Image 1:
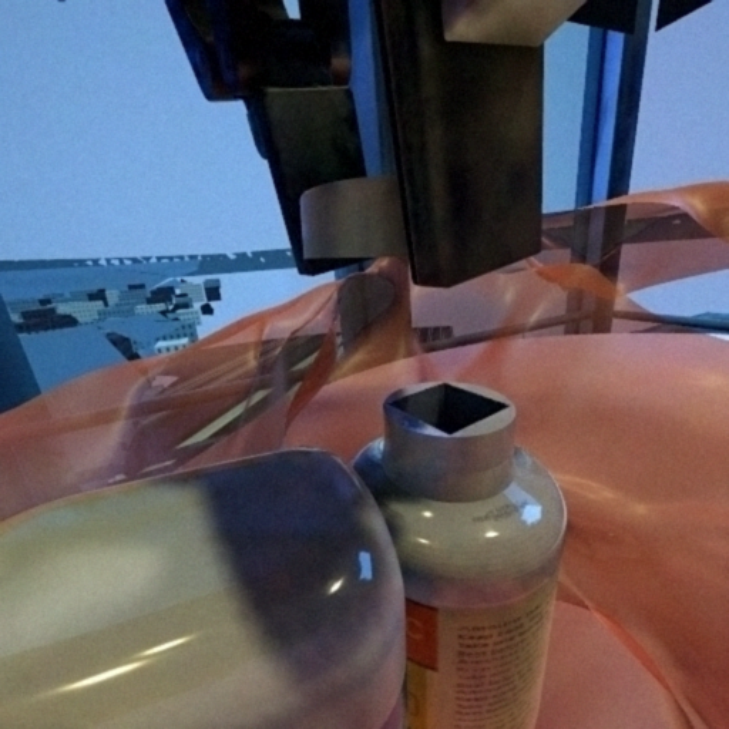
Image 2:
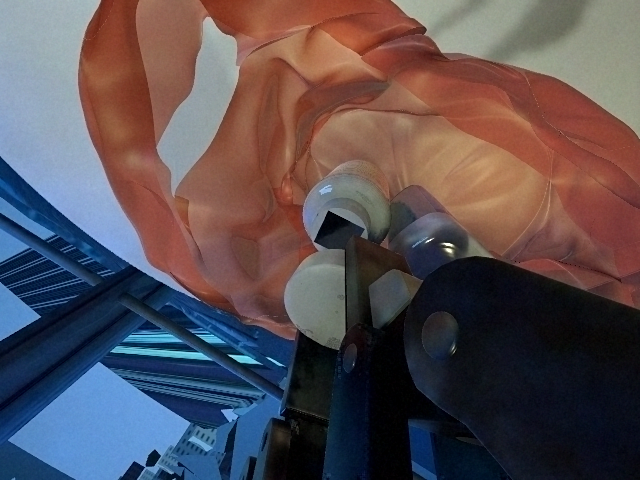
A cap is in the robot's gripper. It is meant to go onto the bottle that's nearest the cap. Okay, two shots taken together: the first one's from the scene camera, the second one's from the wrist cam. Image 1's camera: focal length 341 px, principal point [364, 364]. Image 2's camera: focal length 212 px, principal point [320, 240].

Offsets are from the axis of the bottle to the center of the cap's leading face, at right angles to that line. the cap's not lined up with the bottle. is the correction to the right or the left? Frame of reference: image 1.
to the right
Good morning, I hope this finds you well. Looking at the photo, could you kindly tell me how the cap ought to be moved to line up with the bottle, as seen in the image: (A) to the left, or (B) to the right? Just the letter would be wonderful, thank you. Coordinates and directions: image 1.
B
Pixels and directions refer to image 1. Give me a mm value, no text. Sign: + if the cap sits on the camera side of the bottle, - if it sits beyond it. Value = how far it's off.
4.1
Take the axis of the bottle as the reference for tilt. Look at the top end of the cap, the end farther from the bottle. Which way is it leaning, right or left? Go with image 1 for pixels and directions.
Right
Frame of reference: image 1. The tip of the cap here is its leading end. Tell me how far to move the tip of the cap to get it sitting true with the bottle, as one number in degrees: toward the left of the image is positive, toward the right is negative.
-2.3°
